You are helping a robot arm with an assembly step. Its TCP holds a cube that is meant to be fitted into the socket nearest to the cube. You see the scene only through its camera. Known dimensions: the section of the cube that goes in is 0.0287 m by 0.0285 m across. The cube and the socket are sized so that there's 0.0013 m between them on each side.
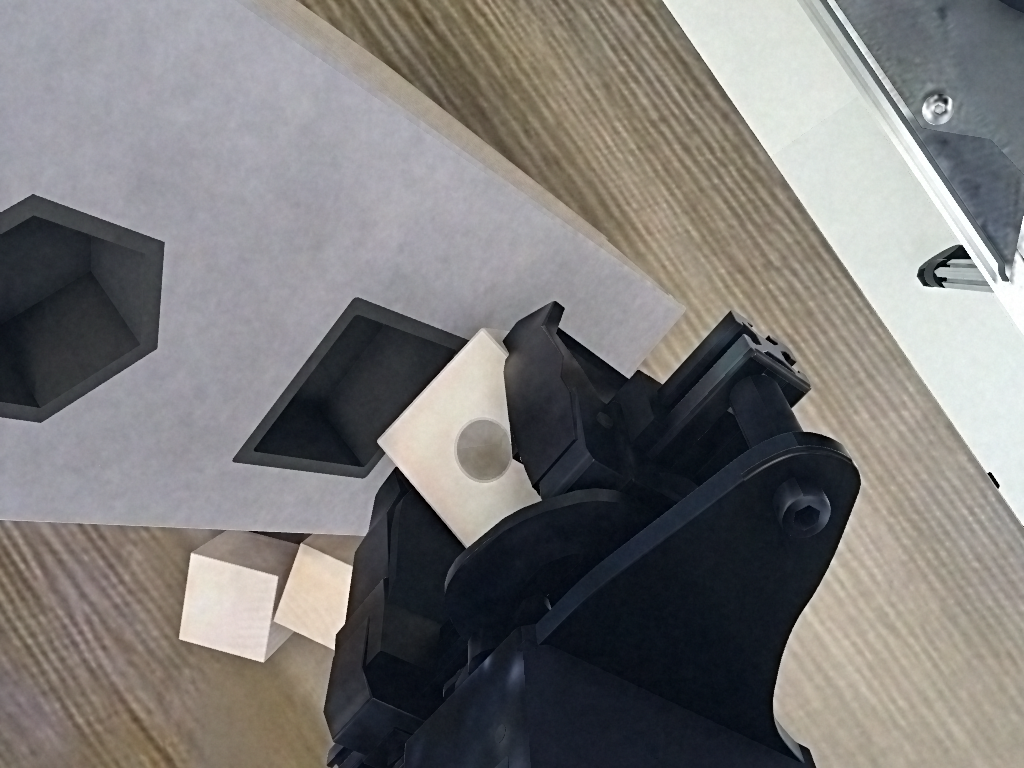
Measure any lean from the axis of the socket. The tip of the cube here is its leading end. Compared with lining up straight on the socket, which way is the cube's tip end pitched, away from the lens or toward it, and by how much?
Toward the lens, 12°

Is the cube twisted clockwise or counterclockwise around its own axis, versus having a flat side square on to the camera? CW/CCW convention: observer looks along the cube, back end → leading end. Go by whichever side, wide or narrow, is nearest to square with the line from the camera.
counterclockwise

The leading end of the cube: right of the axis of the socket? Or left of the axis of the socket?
right

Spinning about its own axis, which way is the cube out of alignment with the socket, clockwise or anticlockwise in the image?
It's out anticlockwise.

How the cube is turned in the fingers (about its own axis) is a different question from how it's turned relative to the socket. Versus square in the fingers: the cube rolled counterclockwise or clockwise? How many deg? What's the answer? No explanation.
8 deg clockwise
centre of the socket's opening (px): (360, 398)
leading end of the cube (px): (463, 383)
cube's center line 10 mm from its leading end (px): (498, 423)
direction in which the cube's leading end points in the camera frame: [-0.64, -0.71, 0.29]
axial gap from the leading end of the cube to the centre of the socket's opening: 11.7 mm
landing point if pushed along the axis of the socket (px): (428, 344)
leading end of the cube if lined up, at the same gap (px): (394, 439)
